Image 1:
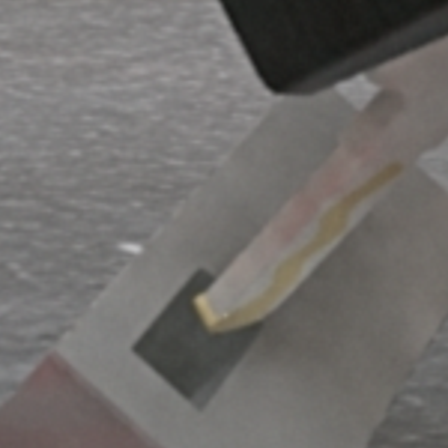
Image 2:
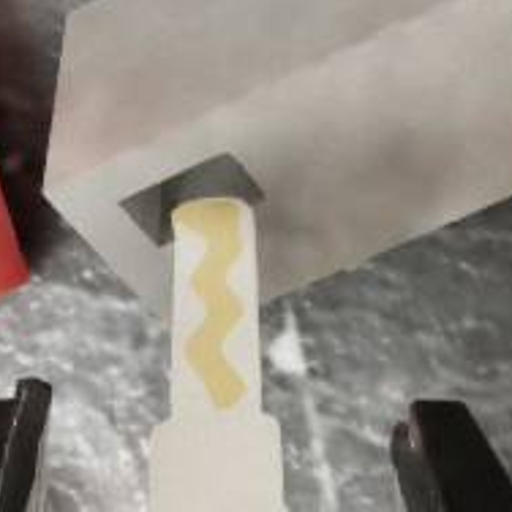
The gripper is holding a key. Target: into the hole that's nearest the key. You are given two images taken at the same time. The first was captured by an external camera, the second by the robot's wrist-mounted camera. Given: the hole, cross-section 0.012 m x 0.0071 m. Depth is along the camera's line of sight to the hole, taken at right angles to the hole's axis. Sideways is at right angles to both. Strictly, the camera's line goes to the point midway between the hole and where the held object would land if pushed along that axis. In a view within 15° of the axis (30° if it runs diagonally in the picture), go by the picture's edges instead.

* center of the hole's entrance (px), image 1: (200, 336)
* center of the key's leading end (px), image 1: (223, 317)
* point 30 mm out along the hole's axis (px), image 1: (426, 110)
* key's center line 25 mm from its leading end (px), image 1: (404, 124)
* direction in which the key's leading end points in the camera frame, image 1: [-0.61, 0.62, 0.49]
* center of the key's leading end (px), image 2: (212, 205)
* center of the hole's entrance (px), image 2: (192, 200)
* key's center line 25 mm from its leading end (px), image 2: (212, 456)
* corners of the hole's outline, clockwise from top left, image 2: (116, 202), (228, 149), (268, 198), (158, 248)
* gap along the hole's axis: 1 mm
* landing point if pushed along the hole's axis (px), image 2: (212, 194)
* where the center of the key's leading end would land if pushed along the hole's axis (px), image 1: (215, 326)
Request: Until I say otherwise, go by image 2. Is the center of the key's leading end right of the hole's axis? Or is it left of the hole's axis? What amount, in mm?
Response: right, 2 mm
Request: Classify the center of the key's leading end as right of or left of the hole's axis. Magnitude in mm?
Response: right, 2 mm
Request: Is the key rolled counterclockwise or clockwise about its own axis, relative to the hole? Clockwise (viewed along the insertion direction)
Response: clockwise
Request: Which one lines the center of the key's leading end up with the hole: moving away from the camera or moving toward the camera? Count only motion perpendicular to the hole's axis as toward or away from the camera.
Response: away
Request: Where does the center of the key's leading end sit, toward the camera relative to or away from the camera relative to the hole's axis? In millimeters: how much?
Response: toward, 1 mm
